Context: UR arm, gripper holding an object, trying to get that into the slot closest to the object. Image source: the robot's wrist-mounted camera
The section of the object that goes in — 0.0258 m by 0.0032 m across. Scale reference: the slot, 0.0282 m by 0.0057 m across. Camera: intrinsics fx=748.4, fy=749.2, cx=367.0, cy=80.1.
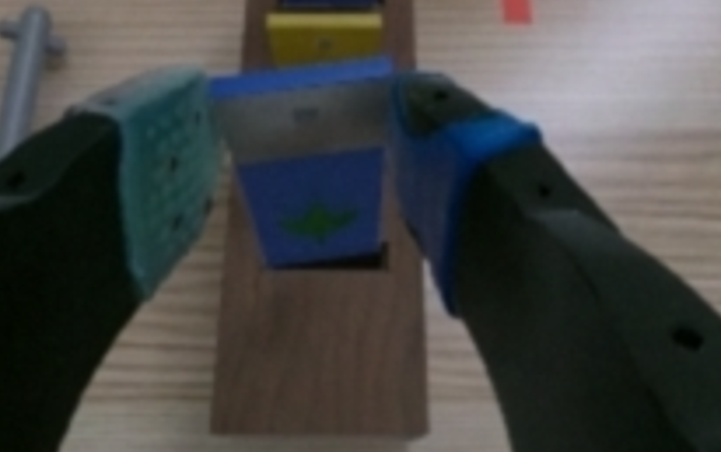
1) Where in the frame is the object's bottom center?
(322, 253)

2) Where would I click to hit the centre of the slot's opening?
(323, 257)

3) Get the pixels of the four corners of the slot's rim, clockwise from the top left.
(261, 243), (386, 243), (386, 271), (260, 271)

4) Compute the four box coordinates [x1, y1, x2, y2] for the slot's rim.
[260, 243, 386, 271]

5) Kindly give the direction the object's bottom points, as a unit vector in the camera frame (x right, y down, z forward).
[-0.01, 0.52, 0.85]

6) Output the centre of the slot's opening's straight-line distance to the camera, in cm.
17.7 cm

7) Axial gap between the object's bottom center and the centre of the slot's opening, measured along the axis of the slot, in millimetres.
Unclear when looking along the axis: probably 0 to 11 mm. A side view would help.

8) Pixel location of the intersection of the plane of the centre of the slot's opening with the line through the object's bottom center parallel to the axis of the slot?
(322, 256)

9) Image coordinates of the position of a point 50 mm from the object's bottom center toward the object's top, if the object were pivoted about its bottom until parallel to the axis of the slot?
(309, 178)

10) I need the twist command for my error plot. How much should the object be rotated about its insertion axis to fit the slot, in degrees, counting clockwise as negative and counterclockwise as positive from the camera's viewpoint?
-8°

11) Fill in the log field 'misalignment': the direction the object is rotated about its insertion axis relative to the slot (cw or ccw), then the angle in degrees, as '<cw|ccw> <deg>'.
ccw 8

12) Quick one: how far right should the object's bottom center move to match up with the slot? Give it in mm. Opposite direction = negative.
0.2

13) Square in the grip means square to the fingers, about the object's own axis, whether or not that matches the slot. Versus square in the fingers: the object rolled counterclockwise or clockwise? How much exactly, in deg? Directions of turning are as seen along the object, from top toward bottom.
counterclockwise, 8°

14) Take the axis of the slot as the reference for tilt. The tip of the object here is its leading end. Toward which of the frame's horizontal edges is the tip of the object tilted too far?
Toward the bottom edge
